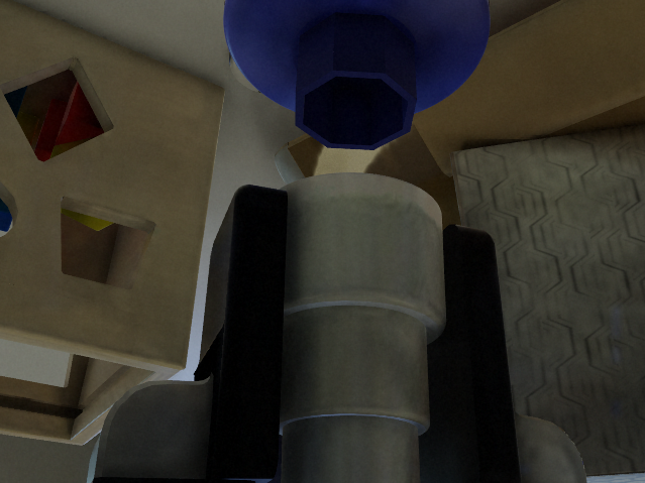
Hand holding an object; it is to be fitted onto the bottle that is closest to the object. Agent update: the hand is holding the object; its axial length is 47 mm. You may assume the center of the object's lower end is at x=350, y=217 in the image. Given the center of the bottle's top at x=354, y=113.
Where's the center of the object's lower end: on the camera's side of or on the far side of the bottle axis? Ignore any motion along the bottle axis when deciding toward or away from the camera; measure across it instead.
camera's side

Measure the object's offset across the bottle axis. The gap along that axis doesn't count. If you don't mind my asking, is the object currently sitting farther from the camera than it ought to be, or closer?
closer

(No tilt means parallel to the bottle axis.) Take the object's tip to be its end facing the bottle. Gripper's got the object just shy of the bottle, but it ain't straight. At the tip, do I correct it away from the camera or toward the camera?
Away

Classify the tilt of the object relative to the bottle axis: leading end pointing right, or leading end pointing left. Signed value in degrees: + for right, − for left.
-0.7

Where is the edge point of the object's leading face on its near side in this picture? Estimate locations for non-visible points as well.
x=351, y=170

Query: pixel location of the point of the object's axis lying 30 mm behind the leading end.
x=348, y=420

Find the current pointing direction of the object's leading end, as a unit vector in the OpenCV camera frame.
[0.01, -0.87, 0.49]

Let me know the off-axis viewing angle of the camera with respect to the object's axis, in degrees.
62.6 degrees

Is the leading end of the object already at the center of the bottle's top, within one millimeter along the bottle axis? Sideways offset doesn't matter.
no

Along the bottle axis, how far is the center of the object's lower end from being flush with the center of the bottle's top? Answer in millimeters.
25 mm

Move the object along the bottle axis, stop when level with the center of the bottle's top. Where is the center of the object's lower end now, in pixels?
x=352, y=94

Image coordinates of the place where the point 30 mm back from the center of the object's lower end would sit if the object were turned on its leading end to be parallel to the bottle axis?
x=345, y=416
